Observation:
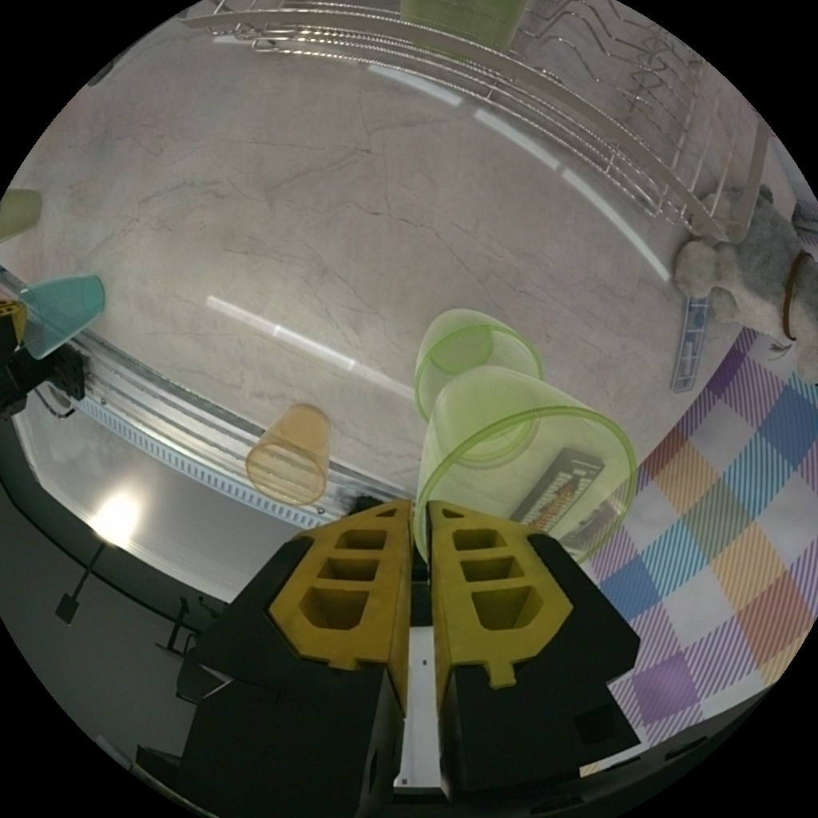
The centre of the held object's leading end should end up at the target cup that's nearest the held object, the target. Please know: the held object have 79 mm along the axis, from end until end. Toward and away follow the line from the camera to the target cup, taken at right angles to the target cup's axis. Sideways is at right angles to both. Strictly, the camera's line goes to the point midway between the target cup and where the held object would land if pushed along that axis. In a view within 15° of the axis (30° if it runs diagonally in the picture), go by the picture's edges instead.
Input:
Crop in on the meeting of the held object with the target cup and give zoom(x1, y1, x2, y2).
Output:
zoom(330, 220, 710, 600)
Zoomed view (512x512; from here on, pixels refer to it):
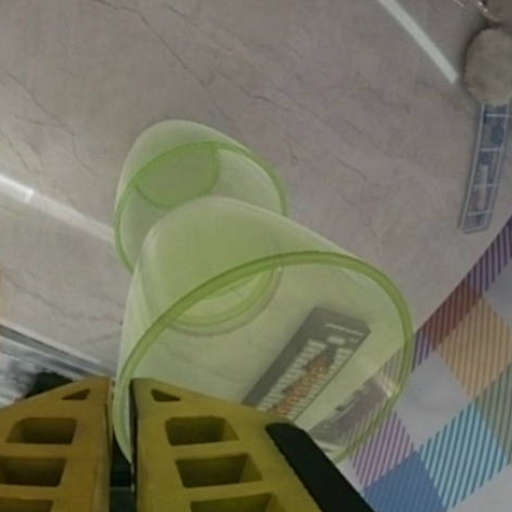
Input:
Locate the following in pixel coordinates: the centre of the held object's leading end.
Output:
(207, 263)
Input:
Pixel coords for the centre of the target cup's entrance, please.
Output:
(204, 229)
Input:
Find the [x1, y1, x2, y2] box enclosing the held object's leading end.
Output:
[138, 195, 273, 323]
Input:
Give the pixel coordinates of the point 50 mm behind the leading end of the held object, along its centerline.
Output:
(244, 335)
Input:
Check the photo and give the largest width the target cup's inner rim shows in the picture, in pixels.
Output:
166 px
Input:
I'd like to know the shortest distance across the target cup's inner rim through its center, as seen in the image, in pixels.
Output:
144 px
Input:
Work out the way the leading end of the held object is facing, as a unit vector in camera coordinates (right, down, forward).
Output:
[0.01, -0.39, 0.92]
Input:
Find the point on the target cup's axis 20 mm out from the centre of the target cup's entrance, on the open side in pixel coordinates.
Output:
(213, 252)
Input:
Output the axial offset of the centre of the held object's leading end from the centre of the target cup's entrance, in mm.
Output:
36.7 mm
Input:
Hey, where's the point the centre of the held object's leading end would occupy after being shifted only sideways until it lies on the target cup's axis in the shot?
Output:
(223, 274)
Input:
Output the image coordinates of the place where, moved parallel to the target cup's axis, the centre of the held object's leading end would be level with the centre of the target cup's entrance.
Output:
(190, 219)
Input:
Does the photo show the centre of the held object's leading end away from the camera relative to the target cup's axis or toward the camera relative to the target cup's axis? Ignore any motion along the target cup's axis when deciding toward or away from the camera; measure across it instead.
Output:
Toward
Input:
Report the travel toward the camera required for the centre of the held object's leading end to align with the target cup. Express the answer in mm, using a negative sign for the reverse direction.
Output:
-7.8
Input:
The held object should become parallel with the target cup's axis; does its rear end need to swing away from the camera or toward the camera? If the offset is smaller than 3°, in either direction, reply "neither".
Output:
Away
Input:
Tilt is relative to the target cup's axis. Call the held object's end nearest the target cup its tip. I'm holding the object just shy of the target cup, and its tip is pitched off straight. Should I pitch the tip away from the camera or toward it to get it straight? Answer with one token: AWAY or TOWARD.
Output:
TOWARD
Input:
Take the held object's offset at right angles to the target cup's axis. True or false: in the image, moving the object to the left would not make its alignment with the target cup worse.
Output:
False
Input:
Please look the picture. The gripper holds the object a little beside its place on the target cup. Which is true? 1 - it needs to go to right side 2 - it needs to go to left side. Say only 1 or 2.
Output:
1
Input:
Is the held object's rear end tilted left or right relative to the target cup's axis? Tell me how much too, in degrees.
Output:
Right, 3°
